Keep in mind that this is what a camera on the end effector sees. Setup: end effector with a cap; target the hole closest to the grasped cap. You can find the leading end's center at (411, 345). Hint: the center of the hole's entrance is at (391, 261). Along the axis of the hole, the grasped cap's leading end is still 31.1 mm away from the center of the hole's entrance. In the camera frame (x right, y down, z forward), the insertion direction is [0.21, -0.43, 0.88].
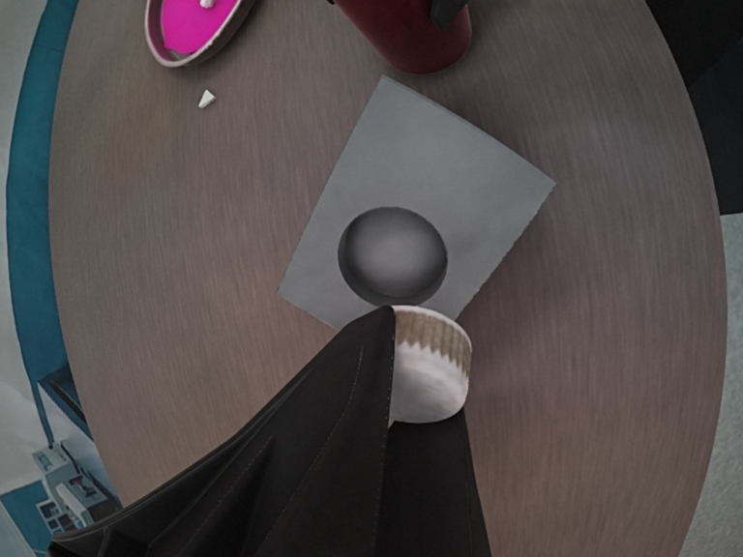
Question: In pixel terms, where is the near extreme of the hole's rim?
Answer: (404, 208)

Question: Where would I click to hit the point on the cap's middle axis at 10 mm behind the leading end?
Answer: (404, 379)

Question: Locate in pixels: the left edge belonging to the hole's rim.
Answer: (338, 246)

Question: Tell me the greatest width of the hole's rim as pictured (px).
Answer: 111

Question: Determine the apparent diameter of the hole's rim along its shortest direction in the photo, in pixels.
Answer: 101

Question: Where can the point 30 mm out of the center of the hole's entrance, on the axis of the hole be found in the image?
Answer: (371, 308)

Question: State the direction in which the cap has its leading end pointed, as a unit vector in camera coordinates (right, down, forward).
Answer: [0.23, -0.67, 0.70]

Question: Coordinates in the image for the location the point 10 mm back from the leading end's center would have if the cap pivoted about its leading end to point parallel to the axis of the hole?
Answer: (406, 371)

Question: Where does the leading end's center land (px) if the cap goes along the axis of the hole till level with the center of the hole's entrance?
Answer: (422, 289)

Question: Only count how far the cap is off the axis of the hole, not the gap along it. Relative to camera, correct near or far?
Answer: Near

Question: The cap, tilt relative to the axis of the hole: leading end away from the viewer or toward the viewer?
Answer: toward

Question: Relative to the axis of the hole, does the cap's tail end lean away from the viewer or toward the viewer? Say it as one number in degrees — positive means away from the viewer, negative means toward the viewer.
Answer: 17

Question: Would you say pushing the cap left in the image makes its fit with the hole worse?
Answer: No
